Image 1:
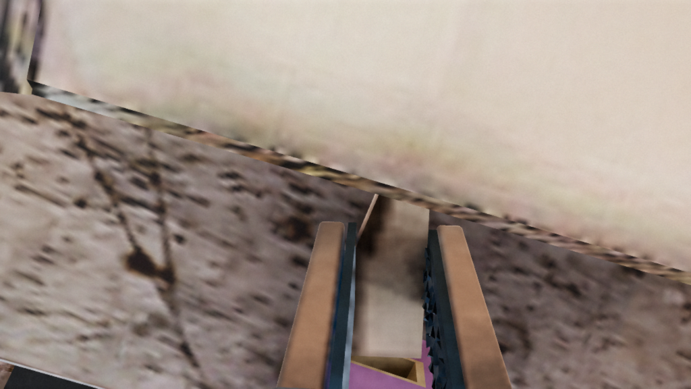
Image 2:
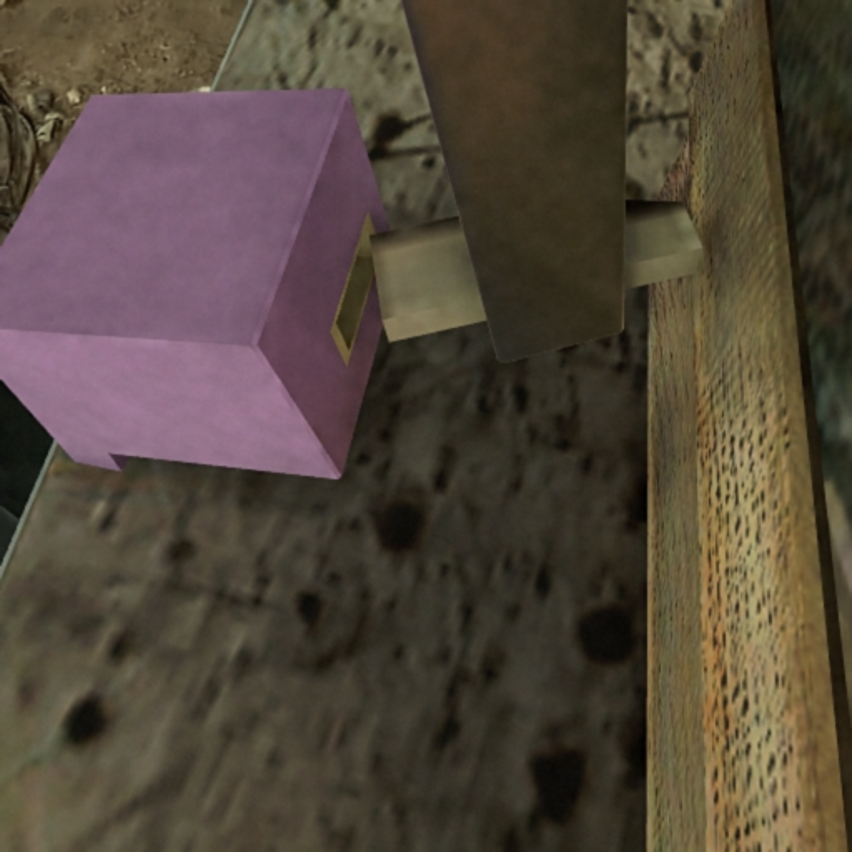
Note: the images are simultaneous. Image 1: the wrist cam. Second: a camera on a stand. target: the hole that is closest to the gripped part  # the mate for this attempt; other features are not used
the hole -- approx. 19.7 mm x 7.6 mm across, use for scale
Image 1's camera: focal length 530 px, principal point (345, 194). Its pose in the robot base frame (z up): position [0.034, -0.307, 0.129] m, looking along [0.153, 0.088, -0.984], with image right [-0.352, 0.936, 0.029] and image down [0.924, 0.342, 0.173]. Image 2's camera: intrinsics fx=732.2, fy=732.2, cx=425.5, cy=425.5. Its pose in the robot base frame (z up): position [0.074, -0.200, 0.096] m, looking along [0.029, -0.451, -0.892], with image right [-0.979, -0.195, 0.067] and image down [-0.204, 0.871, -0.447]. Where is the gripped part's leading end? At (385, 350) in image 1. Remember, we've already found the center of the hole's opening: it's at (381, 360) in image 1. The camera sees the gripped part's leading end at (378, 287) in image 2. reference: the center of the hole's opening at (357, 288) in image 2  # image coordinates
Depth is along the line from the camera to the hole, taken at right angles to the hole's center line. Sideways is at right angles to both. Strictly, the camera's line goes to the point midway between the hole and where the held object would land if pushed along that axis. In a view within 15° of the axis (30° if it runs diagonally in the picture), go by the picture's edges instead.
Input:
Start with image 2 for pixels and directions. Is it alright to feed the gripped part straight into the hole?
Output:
Not yet. Tilt the gripped part's rear end 15° toward the bottom of the picture and 14° toward the viewer, pivoting on its leading end. Then push it straight in.
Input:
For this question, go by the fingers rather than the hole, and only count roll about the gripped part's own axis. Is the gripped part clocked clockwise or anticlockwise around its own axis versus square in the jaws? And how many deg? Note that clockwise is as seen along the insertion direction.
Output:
1° anticlockwise
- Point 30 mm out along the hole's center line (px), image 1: (428, 269)
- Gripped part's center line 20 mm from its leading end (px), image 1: (388, 283)
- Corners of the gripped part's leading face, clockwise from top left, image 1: (352, 341), (419, 344), (421, 358), (351, 355)
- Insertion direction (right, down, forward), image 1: [-0.35, 0.85, 0.39]
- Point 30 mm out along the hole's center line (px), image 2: (542, 296)
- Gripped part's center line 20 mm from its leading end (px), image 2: (500, 261)
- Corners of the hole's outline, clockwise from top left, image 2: (365, 226), (376, 257), (349, 351), (335, 322)
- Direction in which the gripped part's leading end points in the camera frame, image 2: [-0.98, 0.20, 0.05]
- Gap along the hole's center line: 3.5 mm
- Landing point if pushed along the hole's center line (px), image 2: (358, 286)
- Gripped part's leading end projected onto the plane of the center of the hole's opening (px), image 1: (380, 359)
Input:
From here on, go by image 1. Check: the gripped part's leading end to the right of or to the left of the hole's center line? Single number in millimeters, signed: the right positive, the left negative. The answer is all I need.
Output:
-0.3
